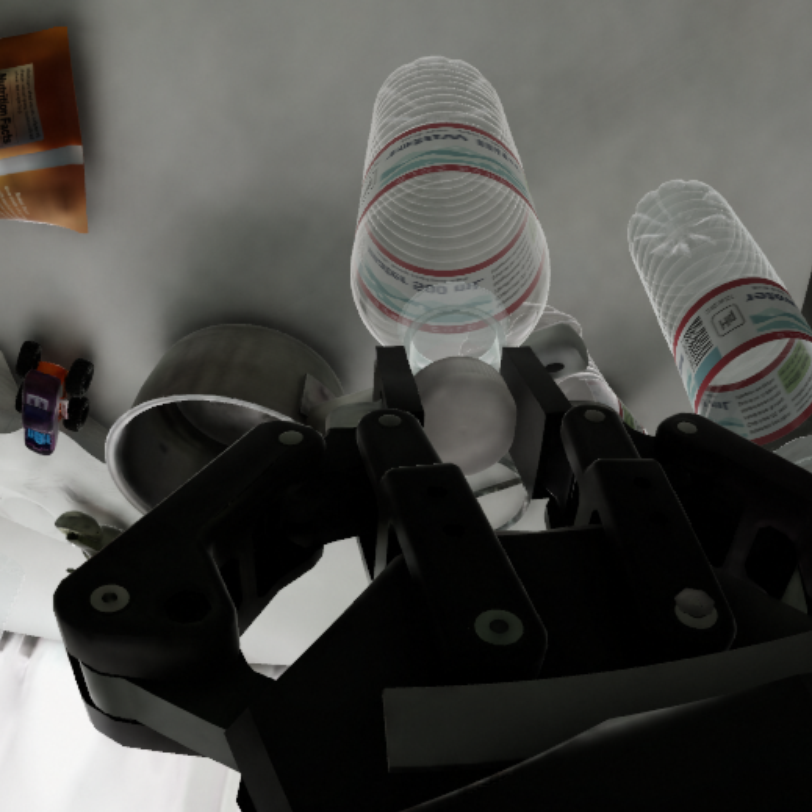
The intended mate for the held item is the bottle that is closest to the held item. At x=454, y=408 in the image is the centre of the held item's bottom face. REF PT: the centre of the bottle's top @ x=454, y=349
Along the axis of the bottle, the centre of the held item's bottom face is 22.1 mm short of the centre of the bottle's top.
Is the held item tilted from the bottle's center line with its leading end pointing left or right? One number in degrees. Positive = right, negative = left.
-9
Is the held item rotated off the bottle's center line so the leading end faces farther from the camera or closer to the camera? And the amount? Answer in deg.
18° farther
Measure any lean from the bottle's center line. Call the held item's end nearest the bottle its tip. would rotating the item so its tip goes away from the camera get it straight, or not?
no
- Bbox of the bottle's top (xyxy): [403, 308, 506, 387]
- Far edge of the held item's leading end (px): x=459, y=456
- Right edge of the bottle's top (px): x=507, y=346
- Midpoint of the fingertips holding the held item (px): x=450, y=380
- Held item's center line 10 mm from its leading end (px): x=462, y=427
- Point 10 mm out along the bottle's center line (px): x=456, y=375
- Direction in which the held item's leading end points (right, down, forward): [0.03, -0.31, 0.95]
